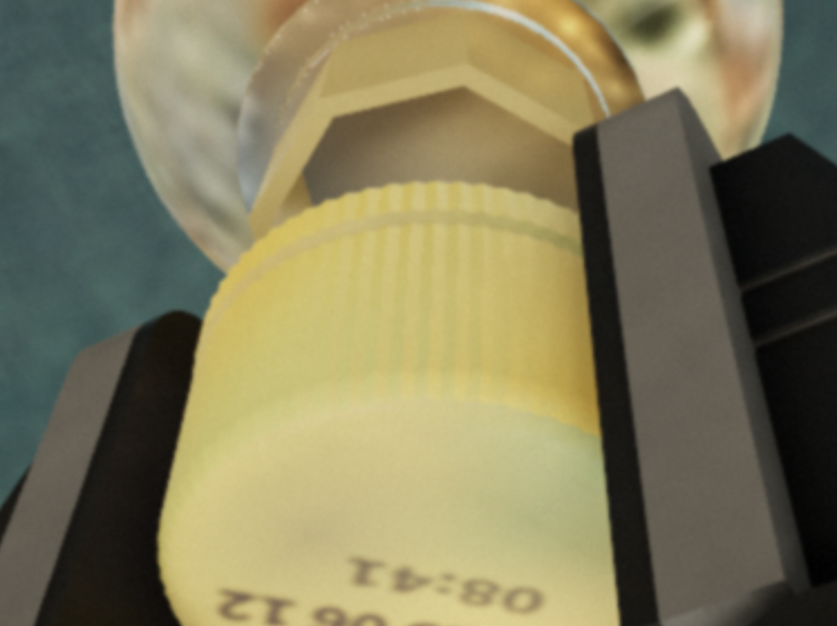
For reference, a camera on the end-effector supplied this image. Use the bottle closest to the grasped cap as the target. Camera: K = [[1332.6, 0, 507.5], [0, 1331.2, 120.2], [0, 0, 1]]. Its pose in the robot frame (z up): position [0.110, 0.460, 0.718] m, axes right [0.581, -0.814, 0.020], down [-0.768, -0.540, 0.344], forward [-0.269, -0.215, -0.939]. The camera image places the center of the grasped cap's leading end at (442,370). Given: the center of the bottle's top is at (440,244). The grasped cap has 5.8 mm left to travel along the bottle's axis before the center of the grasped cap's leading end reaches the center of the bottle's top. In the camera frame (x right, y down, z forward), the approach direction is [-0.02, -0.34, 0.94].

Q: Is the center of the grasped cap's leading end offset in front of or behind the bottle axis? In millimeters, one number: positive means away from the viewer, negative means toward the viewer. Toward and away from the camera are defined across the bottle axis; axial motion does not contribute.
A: 6.2
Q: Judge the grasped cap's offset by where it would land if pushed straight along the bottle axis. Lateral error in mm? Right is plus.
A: 0.6 mm
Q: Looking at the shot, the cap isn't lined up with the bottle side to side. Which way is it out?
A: Right
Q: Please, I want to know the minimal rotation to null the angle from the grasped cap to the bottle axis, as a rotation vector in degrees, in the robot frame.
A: [-8, 12, 0]
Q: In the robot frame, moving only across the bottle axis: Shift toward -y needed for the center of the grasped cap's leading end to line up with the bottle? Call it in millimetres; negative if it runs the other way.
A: -3.8
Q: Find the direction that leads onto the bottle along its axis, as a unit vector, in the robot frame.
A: [0.00, 0.00, -1.00]
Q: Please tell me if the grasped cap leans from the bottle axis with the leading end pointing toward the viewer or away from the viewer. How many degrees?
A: toward, 14.1 degrees
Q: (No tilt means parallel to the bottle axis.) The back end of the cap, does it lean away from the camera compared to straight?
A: Yes
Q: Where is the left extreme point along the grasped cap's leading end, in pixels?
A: (200,360)
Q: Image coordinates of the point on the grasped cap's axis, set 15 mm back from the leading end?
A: (434,566)
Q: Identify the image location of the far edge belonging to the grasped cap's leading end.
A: (432,526)
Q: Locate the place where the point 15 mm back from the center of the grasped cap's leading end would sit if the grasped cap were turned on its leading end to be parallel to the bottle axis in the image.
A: (435,515)
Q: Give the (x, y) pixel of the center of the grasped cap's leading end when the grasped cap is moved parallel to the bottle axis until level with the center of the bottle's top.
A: (444,326)
